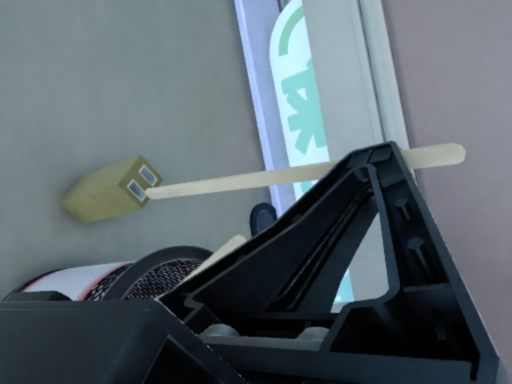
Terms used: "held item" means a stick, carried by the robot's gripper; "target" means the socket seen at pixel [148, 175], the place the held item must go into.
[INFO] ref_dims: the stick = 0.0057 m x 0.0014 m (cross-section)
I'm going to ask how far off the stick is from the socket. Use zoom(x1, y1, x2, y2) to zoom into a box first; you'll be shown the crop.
zoom(100, 140, 200, 240)
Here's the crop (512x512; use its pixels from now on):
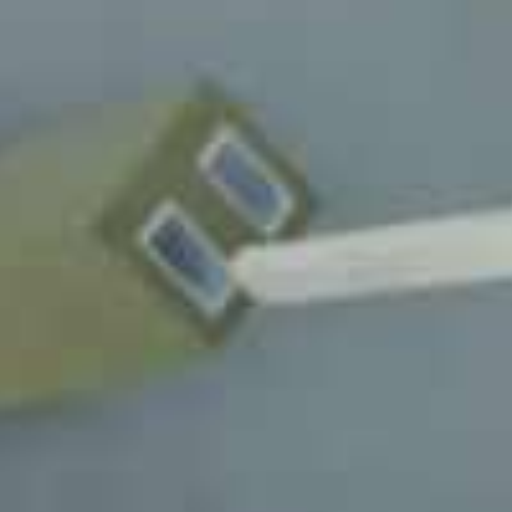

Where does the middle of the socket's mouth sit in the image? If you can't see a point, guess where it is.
x=247, y=182

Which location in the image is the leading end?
x=242, y=278

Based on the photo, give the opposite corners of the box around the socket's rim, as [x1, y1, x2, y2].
[206, 135, 287, 229]

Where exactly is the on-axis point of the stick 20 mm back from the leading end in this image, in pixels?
x=370, y=261

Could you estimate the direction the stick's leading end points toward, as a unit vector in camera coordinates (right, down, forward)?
[-0.72, 0.08, 0.68]

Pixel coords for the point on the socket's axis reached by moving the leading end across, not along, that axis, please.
x=303, y=164

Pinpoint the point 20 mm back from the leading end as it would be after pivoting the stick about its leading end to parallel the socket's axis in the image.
x=386, y=239

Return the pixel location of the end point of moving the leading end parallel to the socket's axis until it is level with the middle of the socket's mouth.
x=185, y=293

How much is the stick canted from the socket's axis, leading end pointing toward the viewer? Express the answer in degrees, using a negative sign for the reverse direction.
-6

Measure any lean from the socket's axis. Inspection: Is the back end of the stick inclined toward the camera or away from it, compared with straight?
The back end is inclined 6° toward the camera.

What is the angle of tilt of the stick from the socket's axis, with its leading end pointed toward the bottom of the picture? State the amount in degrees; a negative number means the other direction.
-4

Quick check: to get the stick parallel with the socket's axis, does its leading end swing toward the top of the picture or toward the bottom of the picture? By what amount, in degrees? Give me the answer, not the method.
4° down

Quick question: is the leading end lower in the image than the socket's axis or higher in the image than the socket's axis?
Lower

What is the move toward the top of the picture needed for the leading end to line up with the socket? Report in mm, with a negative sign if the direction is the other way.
+9

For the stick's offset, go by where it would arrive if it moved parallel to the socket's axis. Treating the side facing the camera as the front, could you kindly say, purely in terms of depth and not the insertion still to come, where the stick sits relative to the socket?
In front of it

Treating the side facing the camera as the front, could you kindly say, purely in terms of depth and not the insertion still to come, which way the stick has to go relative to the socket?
Toward the back
